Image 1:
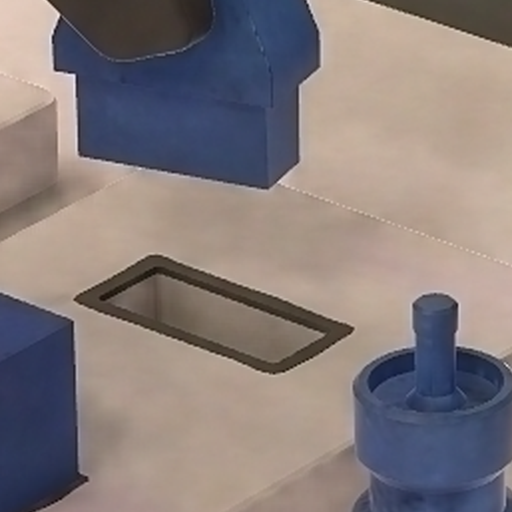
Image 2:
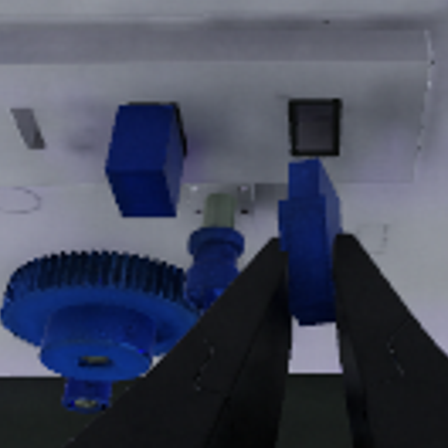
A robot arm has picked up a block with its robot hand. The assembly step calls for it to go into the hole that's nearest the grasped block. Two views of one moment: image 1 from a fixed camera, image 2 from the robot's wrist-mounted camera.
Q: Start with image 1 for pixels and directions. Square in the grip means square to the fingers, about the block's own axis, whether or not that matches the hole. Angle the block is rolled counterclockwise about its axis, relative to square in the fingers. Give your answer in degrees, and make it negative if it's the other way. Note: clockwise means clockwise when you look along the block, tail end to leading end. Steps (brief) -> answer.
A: Across its leading end, its midline runs from (94, 141) to (284, 176)
Square in the fingers, that would run from (104, 134) to (274, 184)
So it's rolled about 11° counterclockwise
Final answer: 11
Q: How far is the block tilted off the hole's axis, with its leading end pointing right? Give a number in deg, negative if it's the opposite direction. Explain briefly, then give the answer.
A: Leading end at (188, 159)
10 mm back along its center line: (186, 55)
If it were straight, that would be at (187, 55)
The difference has a component of 0.9 px left
At about 11.45 px/mm, that's 0.9 / 11.45 = 0.1 mm
Its tail end leans asin(0.1 / 10) = 1° that way, so its leading end points right
Final answer: 1
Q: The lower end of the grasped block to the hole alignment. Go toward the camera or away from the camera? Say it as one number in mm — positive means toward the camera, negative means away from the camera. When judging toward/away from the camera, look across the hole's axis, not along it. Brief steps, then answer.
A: Image 1: leading end at (188, 159), hole at (215, 314)
Image 2: leading end at (315, 182), hole at (315, 129)
Let g be the gap along the axis, d the offset away from image 1's camera, and s the offset to the right in image 1
s ≈ -2.1 mm
In image 1 it looks 13.7 mm out along the axis: 0.89 g + 0.45 d = 13.7
In image 2 it looks 10.7 mm out along the axis: 0.85 g - 0.34 d + 0.39 s = 10.7
Solving: g = 14.4 mm, d = 2.0 mm
Final answer: 2.0
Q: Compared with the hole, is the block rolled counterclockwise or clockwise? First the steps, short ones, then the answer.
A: Across its leading end, its midline runs from (94, 141) to (284, 176)
Matched to the hole, that would run from (108, 132) to (270, 186)
So it's rolled about 15° counterclockwise
Final answer: counterclockwise
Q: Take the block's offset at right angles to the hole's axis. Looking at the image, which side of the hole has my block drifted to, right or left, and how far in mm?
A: Left, 2.1 mm
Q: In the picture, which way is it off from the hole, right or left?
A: left
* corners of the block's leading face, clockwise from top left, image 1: (77, 156), (110, 127), (300, 162), (268, 191)
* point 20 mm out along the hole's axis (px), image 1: (211, 109)
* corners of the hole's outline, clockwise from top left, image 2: (295, 103), (334, 103), (333, 153), (297, 154)
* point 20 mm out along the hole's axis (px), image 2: (314, 215)
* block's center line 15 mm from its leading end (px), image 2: (315, 254)
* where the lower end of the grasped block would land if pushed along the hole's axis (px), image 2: (315, 122)
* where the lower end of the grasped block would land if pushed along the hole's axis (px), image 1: (191, 304)
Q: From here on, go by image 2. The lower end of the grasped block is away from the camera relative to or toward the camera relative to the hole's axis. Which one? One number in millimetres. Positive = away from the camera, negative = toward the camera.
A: -2.9
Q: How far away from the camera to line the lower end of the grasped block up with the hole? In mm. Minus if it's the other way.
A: 2.9
